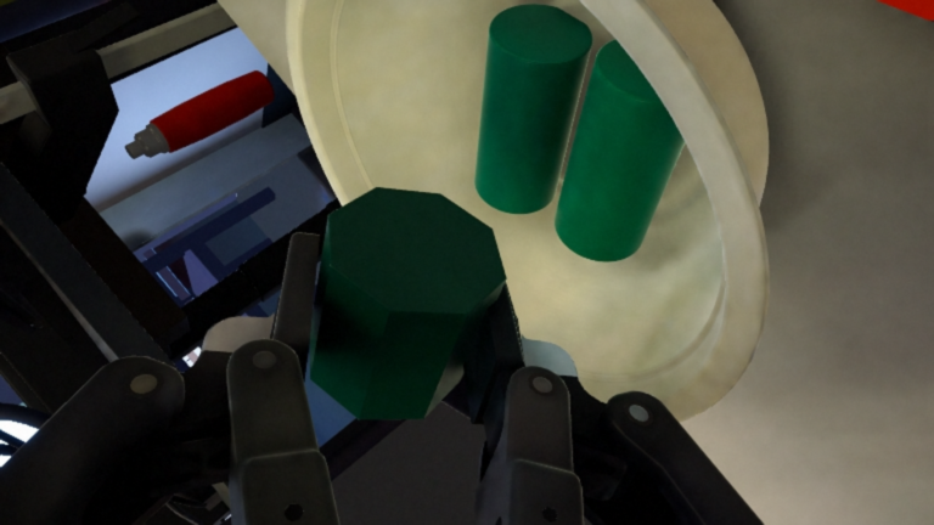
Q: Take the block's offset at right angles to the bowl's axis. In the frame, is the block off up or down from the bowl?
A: down
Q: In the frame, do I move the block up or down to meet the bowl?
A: up
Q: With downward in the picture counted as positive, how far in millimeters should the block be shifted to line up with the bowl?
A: -9.2 mm
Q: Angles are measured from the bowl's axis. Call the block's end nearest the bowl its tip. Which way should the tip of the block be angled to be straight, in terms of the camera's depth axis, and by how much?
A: Toward the camera, 15°
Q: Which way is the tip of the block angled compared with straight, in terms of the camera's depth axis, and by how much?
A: Away from the camera, 15°
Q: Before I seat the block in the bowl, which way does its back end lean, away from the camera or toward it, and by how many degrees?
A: Toward the camera, by 15 degrees.
